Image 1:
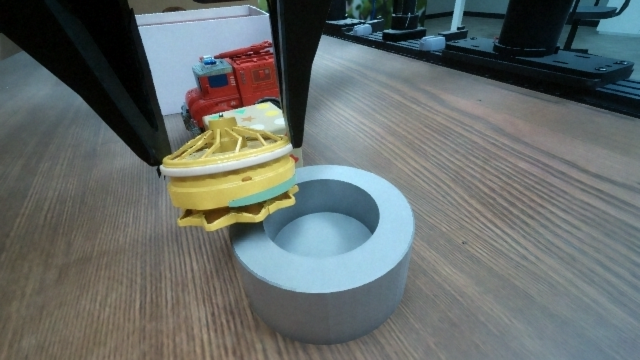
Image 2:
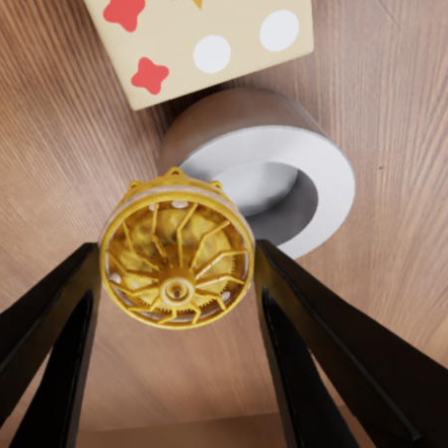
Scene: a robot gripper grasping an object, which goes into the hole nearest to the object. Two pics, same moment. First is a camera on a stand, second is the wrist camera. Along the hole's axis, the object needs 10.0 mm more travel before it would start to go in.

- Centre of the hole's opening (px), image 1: x=320, y=211
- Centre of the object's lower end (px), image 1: x=241, y=204
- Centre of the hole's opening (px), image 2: x=254, y=212
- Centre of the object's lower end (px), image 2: x=175, y=228
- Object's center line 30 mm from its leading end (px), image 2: x=176, y=278
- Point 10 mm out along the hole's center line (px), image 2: x=260, y=230
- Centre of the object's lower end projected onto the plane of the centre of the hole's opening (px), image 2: x=174, y=210
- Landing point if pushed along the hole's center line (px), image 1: x=246, y=222
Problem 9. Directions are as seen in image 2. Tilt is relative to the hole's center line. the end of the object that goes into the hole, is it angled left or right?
left
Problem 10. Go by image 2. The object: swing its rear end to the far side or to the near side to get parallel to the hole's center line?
Far side
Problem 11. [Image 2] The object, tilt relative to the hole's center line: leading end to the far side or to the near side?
Far side
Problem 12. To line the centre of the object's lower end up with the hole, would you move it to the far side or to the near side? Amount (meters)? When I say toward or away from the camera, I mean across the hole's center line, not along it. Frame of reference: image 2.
Far side, 0.0092 m
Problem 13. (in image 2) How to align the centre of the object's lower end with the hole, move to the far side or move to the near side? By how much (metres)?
Far side, 0.0092 m
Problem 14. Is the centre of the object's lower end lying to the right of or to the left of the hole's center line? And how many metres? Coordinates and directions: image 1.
Left, 0.0333 m
